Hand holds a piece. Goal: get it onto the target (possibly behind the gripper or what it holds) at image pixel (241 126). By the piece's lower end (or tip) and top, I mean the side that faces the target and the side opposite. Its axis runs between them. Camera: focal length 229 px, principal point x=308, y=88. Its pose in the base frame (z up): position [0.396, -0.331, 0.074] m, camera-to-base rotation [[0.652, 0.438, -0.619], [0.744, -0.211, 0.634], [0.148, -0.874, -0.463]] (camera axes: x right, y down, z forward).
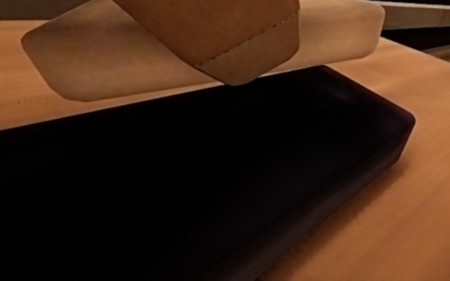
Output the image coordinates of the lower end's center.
x=241, y=48

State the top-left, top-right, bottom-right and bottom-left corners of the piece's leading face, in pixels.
x=132, y=38, x=315, y=21, x=369, y=60, x=79, y=107

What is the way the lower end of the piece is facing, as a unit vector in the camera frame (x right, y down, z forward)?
[-0.02, 0.85, 0.53]

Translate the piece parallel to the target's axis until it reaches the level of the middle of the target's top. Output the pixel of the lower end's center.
x=240, y=77

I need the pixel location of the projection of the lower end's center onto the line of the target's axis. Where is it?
x=242, y=89

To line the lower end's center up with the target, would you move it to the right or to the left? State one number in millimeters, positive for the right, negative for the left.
0.6

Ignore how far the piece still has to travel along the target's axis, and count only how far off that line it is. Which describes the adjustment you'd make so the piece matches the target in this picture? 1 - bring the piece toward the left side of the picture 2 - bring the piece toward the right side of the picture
2

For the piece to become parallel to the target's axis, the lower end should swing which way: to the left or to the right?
left

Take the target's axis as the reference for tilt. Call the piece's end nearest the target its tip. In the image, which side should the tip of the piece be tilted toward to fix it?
Left

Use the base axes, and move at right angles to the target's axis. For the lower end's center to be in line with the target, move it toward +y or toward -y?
-y

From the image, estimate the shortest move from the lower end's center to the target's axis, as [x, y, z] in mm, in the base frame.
[31.6, -15.5, 0.0]

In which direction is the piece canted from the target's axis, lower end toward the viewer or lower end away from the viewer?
away

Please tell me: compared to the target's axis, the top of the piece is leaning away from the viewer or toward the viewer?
toward

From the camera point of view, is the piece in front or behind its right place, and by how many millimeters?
Behind, 35.2 mm

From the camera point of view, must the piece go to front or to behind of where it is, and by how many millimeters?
To front, 35.2 mm

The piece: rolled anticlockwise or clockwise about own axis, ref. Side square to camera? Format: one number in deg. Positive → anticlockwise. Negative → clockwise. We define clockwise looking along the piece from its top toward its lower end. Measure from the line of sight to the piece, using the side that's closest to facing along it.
4

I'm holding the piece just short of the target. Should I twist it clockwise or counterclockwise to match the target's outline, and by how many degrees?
Counterclockwise, 20 degrees.

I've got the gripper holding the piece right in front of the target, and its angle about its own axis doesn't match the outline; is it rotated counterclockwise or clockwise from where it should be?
It's rotated 20° clockwise from where it should be.

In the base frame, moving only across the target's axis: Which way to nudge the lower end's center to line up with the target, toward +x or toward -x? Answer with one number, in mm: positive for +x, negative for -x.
31.6
